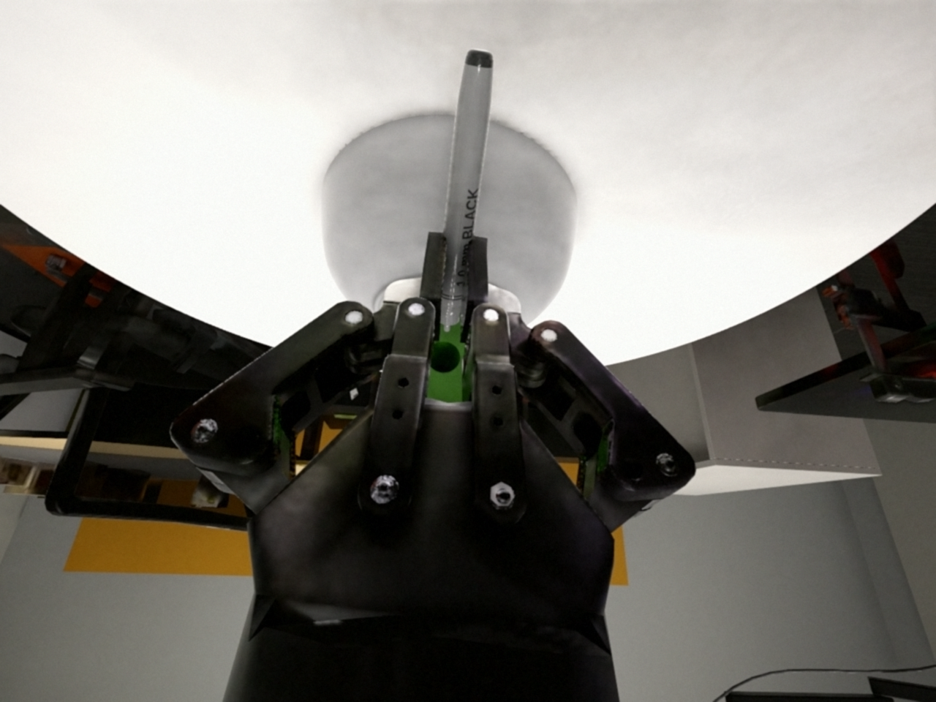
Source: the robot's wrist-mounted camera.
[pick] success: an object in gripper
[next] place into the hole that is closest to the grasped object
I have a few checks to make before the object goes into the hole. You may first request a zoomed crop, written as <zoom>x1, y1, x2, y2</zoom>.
<zoom>360, 230, 520, 390</zoom>
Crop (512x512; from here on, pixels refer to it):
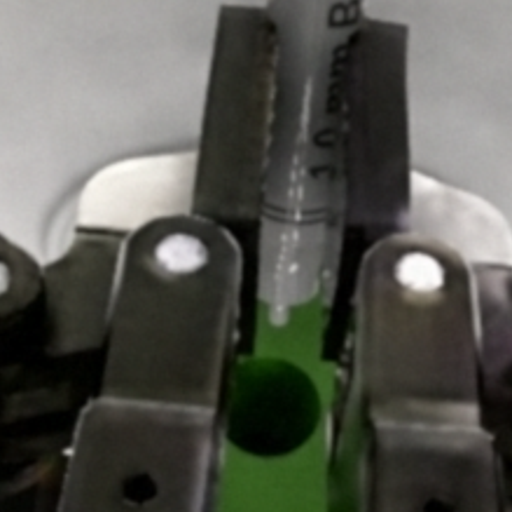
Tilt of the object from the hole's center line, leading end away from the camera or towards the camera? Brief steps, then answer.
Leading end at (277, 324)
30 mm back along its center line: (301, 131)
If it were straight, that would be at (291, 213)
The difference has a component of 98.8 px away from the camera
At about 7.0 px/mm, that's 98.8 / 7.0 = 14.1 mm
Its back end leans asin(14.1 / 30) = 28° that way, so its leading end points towards the camera
Answer: towards
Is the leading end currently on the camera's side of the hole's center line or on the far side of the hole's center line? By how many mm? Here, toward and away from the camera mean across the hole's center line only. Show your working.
Leading end at (277, 324), hole at (267, 406)
Gap along the axis ≈ 30.0 mm
Pushed straight in, it lands at (267, 405)
Its miss has a component of 0.5 px away from the camera
Scale that way ≈ 5.79 px/mm
Offset = 0.5 / 5.79 = 0.1 mm
Answer: 0.1 mm to the far side
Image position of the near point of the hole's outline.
(261, 456)
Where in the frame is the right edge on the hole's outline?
(320, 412)
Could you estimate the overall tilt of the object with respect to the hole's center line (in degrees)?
28
